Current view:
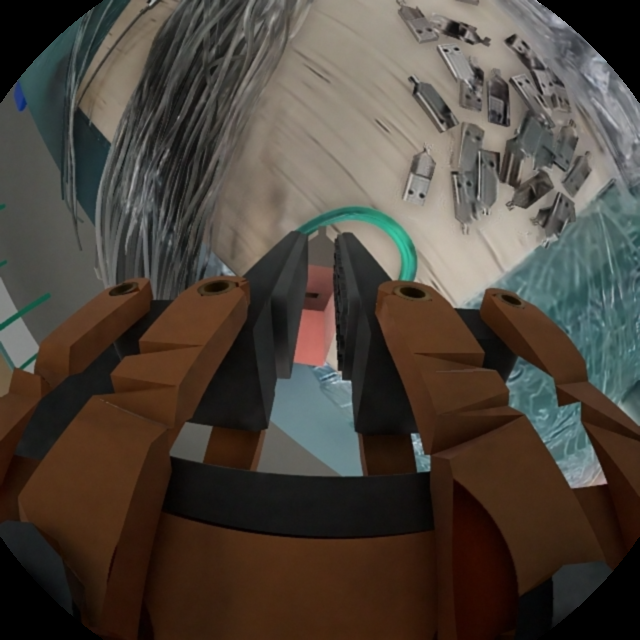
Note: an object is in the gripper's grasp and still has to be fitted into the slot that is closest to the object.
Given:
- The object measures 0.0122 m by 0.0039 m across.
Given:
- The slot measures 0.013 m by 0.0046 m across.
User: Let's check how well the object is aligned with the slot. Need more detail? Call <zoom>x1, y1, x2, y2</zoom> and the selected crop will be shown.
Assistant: <zoom>270, 200, 380, 310</zoom>
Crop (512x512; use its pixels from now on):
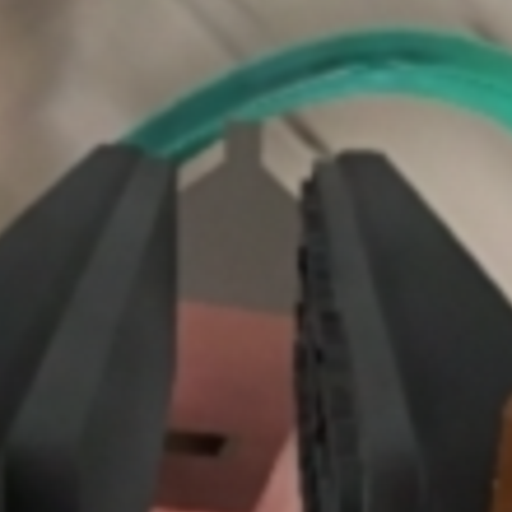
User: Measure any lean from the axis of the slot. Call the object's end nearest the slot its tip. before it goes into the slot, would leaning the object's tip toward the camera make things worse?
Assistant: no
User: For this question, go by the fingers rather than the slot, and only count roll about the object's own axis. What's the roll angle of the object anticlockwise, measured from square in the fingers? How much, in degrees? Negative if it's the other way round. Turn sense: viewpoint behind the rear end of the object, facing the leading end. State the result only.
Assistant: -11.4
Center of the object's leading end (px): (235, 319)
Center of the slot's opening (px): (154, 439)
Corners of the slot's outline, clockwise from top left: (96, 423), (228, 436), (217, 456), (80, 443)
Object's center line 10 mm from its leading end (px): (237, 223)
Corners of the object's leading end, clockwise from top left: (175, 298), (306, 317), (298, 341), (164, 321)
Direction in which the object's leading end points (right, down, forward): [-0.02, 0.70, 0.71]
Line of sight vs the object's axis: 55.5°
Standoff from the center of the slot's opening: 1.2 cm
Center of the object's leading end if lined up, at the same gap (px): (152, 321)
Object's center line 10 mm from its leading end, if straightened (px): (236, 211)
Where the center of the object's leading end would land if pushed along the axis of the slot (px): (234, 436)
